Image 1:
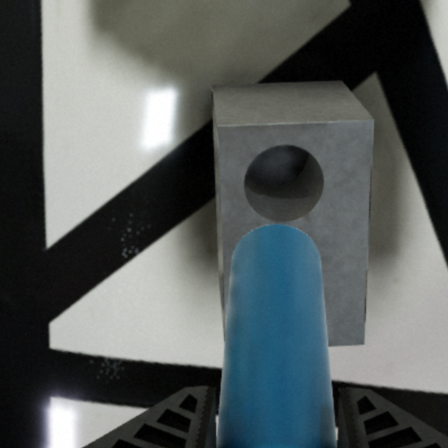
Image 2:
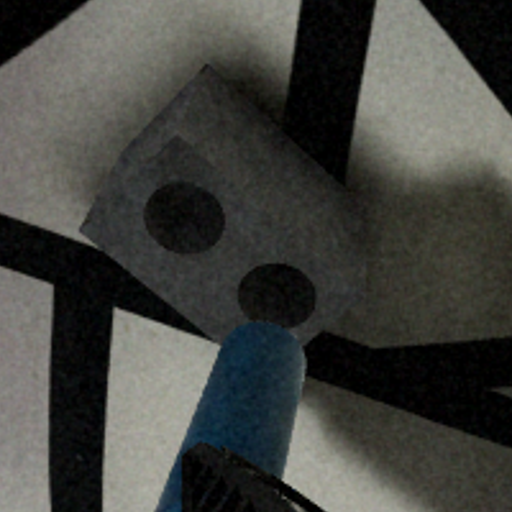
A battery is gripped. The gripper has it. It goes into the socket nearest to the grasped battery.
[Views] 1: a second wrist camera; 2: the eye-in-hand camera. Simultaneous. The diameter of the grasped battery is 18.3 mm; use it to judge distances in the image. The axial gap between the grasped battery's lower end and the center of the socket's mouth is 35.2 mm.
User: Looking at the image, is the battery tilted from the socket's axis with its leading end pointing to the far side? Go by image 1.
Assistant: no
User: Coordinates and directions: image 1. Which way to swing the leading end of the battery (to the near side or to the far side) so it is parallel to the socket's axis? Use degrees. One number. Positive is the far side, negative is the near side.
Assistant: 7
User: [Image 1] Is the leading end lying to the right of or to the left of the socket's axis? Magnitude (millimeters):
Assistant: left, 6 mm
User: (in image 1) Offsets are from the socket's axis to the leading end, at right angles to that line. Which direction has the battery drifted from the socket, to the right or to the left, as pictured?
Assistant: It has drifted to the left.
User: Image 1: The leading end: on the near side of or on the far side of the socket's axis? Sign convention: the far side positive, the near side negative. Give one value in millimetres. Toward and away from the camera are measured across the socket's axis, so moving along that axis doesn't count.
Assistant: 3
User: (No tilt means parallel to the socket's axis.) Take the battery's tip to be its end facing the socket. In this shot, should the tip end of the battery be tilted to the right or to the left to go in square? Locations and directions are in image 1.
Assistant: It should be tilted to the left.
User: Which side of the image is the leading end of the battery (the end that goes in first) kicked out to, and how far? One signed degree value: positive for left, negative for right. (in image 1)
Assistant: -7°
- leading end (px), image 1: x=276, y=261
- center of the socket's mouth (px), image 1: x=284, y=184
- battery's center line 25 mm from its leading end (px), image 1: x=276, y=334
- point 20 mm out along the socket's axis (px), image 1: x=293, y=212
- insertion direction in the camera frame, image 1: [-0.07, -0.42, 0.91]
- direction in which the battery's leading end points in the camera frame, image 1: [0.02, -0.55, 0.84]
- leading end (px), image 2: x=262, y=360
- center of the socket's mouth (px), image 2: x=276, y=297
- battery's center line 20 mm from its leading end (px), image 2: x=247, y=408
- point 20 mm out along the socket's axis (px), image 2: x=269, y=345
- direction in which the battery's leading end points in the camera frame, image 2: [0.13, -0.33, 0.94]
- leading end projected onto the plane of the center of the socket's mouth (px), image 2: x=277, y=271
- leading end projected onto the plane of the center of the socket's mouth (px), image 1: x=262, y=204
